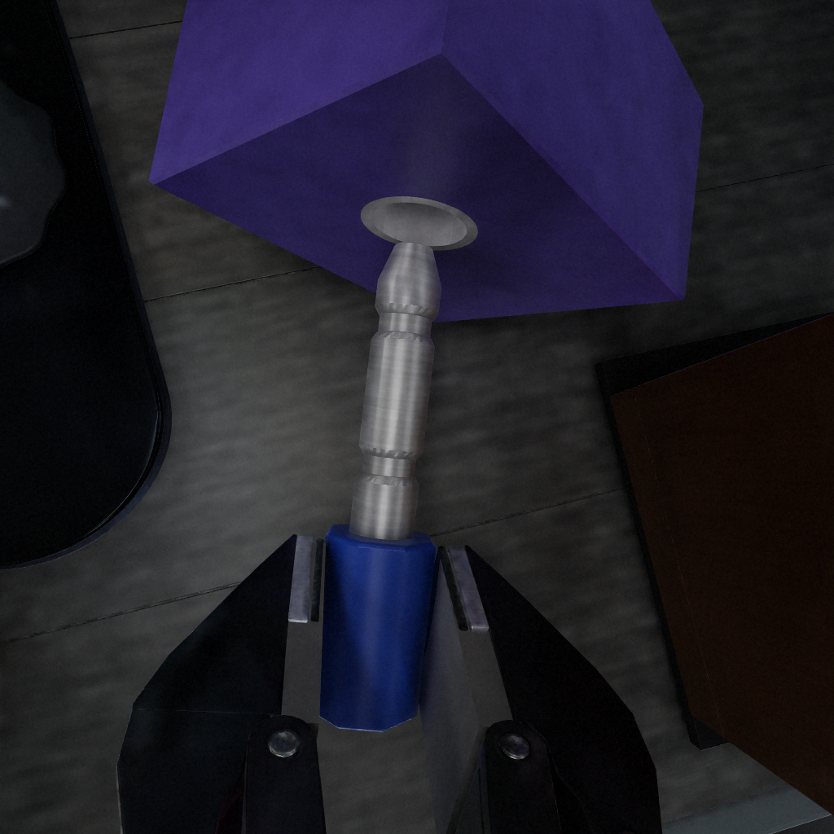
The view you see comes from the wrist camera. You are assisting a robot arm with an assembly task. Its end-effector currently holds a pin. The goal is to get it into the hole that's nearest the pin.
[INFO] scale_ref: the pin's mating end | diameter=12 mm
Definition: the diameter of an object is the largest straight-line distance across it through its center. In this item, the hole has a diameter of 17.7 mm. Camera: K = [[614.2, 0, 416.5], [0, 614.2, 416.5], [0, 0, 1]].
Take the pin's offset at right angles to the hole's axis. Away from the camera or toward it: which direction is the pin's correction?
Toward the camera.
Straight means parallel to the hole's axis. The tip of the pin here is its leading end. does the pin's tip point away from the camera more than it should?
no
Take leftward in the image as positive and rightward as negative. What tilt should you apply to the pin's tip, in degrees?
-2°
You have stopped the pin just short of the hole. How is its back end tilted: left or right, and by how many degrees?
Right, 2°
